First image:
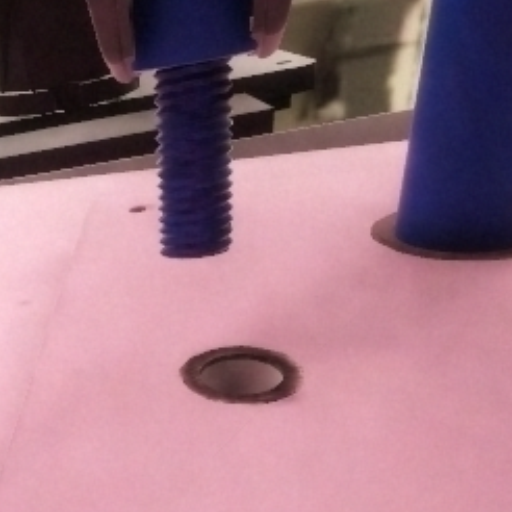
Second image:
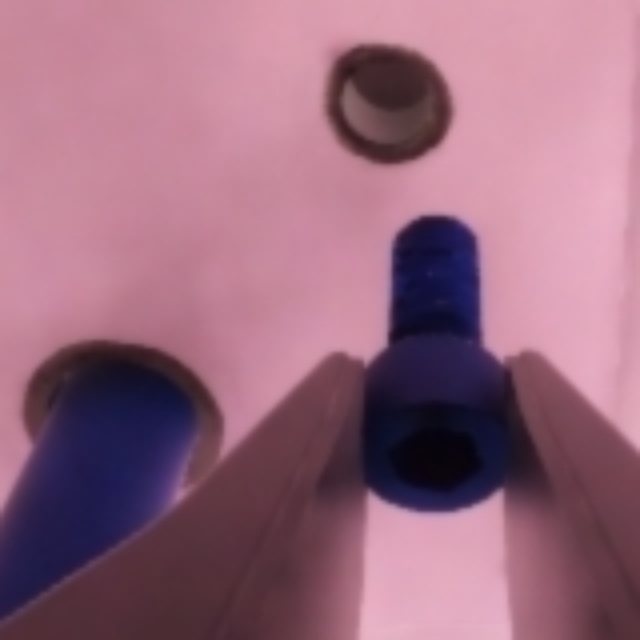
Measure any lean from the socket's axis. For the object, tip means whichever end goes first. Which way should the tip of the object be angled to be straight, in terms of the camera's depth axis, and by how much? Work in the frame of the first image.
Away from the camera, 8°
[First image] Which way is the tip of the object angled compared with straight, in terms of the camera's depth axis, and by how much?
Toward the camera, 8°
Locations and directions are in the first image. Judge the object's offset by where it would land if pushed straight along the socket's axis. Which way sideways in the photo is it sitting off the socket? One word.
left
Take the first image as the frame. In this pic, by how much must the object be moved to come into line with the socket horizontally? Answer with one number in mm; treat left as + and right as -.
-5 mm
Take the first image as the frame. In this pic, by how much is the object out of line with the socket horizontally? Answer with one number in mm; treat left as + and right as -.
+5 mm
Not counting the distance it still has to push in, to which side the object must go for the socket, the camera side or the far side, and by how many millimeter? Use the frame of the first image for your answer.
To the camera side, 10 mm.
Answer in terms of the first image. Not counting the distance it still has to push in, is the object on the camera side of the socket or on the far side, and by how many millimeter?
On the far side, 10 mm.
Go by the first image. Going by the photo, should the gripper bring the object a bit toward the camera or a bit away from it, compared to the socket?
A bit toward the camera, 10 mm.
